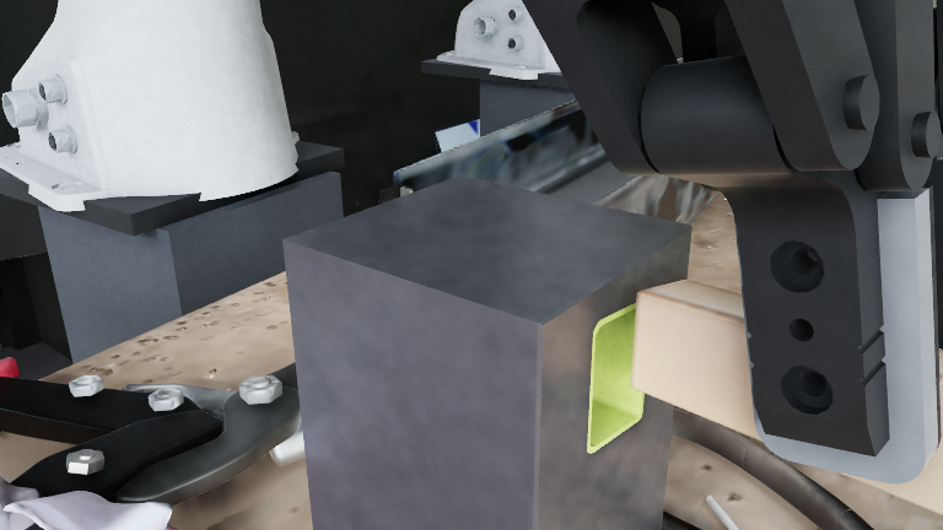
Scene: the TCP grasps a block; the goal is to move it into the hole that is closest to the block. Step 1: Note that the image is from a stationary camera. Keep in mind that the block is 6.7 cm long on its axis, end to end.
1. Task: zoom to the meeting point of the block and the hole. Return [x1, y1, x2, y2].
[440, 80, 890, 530]
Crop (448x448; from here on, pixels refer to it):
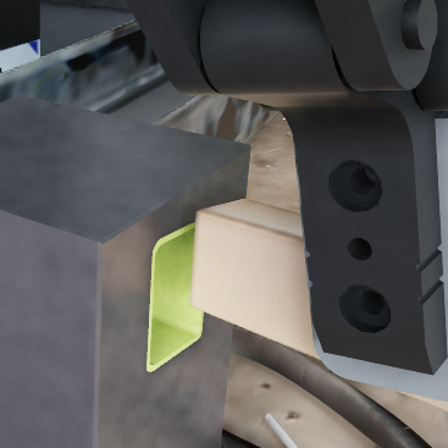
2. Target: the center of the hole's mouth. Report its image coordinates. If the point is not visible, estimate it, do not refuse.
[179, 294]
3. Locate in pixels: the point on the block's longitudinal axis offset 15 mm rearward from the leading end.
[292, 279]
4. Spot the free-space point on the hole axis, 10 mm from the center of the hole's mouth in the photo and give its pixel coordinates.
[230, 312]
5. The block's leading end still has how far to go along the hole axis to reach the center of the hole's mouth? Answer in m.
0.005 m
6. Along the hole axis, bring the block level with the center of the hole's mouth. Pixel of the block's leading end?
[183, 241]
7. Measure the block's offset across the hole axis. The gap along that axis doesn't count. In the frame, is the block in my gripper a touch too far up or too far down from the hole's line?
up
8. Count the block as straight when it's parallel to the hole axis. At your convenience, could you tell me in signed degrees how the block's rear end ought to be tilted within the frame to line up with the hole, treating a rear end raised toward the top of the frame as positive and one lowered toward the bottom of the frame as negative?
+2°
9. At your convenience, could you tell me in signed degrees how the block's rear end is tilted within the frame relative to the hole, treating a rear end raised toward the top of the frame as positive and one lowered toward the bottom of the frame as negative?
-2°
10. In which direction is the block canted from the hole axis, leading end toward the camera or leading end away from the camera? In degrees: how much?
away, 5°
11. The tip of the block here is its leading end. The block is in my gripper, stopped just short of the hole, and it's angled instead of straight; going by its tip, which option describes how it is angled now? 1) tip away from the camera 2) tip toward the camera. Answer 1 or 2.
1
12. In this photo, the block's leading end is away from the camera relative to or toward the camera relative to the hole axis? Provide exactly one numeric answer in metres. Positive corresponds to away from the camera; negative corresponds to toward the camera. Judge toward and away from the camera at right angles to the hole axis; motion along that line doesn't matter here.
-0.006
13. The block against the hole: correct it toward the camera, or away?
away
